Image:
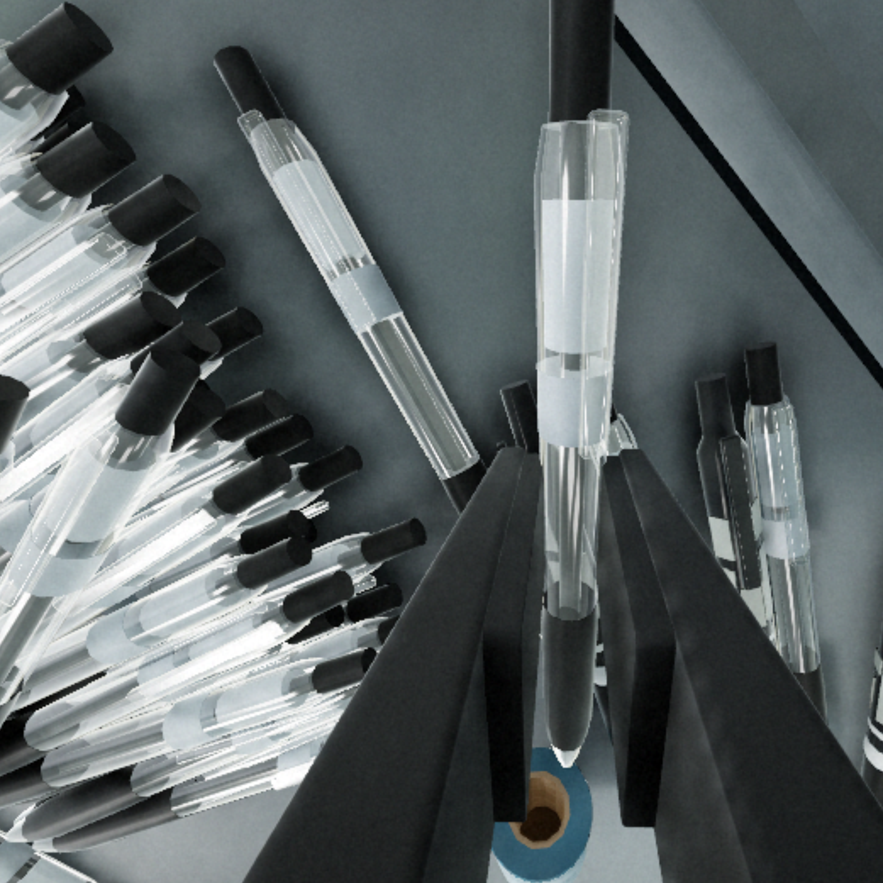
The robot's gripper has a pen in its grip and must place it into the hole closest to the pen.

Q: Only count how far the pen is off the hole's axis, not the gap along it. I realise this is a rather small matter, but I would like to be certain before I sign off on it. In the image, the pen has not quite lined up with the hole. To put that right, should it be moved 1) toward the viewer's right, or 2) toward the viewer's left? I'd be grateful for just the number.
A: 2

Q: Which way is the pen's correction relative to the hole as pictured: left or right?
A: Left

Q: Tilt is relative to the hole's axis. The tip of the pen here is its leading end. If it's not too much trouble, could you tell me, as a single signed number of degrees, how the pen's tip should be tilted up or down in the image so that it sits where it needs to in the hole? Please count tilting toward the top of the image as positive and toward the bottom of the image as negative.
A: +11.3°

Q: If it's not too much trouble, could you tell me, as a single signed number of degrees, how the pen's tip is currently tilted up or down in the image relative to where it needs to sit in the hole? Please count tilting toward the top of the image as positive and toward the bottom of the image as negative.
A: -11.3°

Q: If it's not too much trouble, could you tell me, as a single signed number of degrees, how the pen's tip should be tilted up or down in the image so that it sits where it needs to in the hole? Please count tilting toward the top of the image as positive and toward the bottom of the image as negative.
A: +11.3°

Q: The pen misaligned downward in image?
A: No
